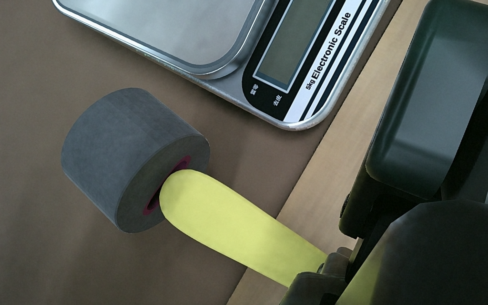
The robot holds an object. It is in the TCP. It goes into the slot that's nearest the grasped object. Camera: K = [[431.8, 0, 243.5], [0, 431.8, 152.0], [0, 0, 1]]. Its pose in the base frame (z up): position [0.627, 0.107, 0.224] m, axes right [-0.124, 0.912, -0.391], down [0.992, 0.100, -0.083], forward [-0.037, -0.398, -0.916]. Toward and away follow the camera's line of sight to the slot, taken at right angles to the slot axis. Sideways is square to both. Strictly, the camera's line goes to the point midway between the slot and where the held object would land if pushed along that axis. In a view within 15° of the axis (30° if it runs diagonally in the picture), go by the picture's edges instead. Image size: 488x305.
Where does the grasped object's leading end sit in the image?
(163, 184)
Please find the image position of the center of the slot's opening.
(167, 185)
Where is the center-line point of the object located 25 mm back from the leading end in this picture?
(213, 214)
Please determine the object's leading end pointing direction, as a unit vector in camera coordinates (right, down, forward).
[-0.81, -0.42, 0.41]
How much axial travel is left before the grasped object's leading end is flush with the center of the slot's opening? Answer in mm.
3.1 mm
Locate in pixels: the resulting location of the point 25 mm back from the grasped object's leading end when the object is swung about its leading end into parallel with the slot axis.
(208, 224)
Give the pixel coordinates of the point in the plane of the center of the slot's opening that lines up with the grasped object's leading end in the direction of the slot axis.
(158, 179)
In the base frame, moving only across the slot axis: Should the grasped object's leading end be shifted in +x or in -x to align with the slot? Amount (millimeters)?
2.3 mm +x
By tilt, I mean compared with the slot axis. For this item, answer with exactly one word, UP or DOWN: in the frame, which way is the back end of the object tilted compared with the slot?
UP
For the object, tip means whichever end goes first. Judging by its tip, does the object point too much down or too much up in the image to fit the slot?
down
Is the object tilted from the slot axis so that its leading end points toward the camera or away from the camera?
away
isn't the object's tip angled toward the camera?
no
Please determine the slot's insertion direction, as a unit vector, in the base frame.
[-0.49, -0.87, 0.00]
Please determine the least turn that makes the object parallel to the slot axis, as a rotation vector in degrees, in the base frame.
[-1, 1, -10]
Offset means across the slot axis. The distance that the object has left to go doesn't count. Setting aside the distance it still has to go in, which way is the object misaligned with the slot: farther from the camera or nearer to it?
Nearer
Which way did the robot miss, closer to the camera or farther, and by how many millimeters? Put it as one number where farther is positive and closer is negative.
-8.9 mm
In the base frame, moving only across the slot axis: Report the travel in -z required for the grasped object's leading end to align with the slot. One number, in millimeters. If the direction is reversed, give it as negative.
8.5
